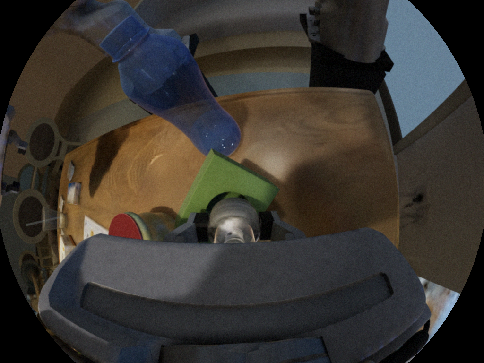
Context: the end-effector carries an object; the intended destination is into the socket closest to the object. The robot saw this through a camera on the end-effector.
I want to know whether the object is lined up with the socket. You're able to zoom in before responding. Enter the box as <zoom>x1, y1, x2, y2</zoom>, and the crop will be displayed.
<zoom>170, 150, 280, 260</zoom>
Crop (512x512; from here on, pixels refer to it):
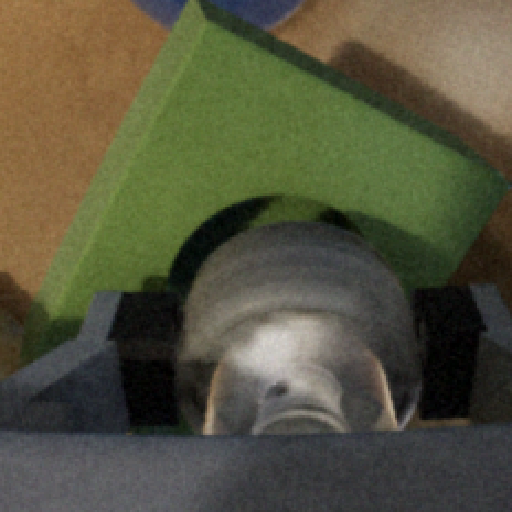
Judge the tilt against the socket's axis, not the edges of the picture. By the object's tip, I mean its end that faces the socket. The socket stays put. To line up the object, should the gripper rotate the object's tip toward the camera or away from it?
Rotate the tip 3.6° toward the camera.
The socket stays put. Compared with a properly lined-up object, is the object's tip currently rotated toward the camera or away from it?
The tip is rotated 3.6° away from the camera.
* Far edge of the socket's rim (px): (303, 368)
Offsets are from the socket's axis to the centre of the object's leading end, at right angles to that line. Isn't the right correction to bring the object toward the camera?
No
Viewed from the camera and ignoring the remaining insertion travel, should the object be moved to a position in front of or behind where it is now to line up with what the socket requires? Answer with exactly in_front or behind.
behind
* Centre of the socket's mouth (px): (272, 291)
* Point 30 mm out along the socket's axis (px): (307, 382)
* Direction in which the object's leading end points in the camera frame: [-0.06, -0.35, 0.93]
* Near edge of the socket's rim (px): (238, 202)
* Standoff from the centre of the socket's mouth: 13.0 mm
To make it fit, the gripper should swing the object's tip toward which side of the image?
Left
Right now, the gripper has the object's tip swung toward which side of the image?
Right
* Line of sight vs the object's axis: 32.7°
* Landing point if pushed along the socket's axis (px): (281, 280)
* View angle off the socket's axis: 32.7°
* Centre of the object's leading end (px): (296, 315)
